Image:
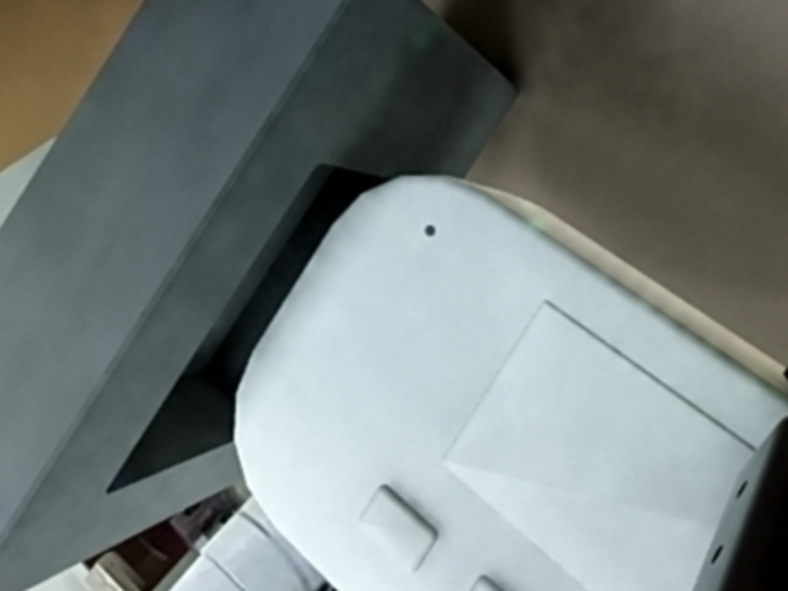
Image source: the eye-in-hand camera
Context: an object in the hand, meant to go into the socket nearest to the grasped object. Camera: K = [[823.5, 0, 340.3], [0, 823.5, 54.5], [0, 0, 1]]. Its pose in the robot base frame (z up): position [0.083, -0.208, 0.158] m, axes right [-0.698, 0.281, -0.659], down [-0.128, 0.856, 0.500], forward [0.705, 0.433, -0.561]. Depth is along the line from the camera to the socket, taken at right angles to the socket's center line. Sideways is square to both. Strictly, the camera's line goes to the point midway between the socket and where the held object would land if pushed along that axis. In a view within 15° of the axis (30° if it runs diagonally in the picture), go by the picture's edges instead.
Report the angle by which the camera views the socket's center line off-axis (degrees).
71.9°

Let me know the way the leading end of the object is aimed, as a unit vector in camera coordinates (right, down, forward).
[-0.76, -0.49, 0.43]

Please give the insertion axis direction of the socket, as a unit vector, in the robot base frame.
[0.89, -0.45, 0.00]

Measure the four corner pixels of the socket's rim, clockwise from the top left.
(317, 162), (421, 186), (263, 428), (101, 496)

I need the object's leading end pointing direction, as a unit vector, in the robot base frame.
[0.90, -0.44, 0.01]

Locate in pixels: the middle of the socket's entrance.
(286, 317)

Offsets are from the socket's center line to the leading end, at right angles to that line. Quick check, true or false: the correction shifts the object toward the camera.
True

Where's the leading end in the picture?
(349, 281)

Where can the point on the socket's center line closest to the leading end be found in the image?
(304, 333)

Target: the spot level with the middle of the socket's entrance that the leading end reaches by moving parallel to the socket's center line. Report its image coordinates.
(331, 266)

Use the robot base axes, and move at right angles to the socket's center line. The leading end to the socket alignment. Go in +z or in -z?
+z

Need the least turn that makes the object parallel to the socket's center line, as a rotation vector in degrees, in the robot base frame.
[0, 1, 0]

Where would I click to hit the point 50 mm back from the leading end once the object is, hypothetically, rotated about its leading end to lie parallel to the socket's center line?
(546, 443)

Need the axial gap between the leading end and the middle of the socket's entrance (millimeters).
5.2 mm

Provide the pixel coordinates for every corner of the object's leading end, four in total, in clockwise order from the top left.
(351, 190), (439, 204), (348, 348), (228, 385)

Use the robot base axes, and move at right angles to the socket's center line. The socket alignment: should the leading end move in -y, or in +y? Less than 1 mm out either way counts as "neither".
+y
